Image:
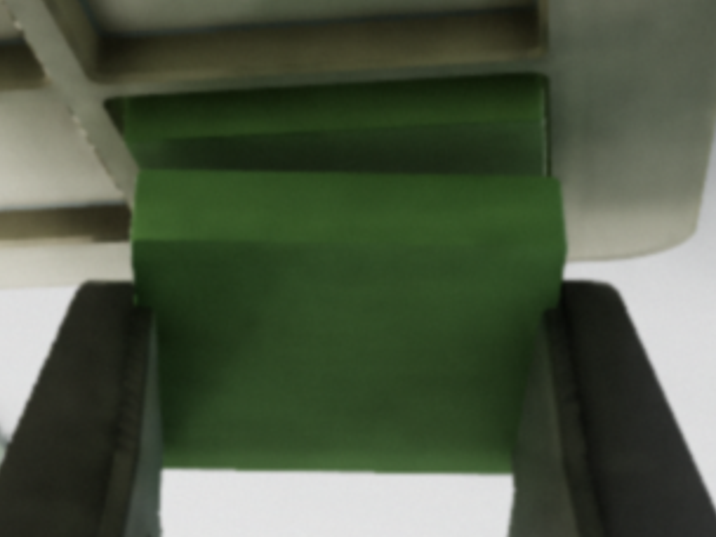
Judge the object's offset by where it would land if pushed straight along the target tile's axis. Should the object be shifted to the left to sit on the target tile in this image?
No

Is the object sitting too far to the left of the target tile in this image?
Yes

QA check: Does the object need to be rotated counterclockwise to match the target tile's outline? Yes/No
Yes

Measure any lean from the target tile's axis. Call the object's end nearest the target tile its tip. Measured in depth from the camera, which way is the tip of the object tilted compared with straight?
Away from the camera
